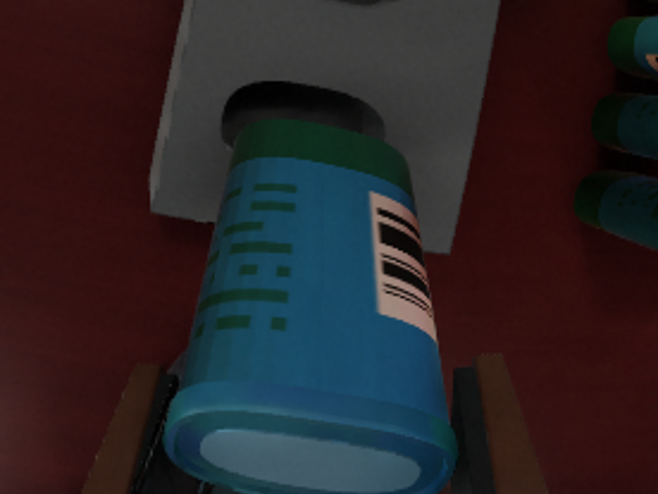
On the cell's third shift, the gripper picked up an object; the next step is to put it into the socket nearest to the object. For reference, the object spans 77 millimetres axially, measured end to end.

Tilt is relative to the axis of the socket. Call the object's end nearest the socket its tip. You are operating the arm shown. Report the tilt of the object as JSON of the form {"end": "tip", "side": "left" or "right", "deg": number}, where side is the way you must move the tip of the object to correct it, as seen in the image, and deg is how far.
{"end": "tip", "side": "left", "deg": 14}
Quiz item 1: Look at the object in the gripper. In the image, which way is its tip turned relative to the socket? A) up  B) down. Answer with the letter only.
A
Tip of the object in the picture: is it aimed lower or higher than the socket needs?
higher
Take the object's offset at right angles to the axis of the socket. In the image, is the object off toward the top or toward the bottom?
Bottom
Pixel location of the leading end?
(320, 167)
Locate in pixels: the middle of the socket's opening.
(305, 131)
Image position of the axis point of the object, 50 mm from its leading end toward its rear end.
(316, 330)
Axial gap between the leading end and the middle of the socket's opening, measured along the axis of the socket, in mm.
Unclear from nearly end-on: about 7 to 26 mm. A look from the side would help.
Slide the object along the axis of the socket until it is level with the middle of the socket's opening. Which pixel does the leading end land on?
(305, 156)
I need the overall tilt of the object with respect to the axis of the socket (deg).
26 degrees
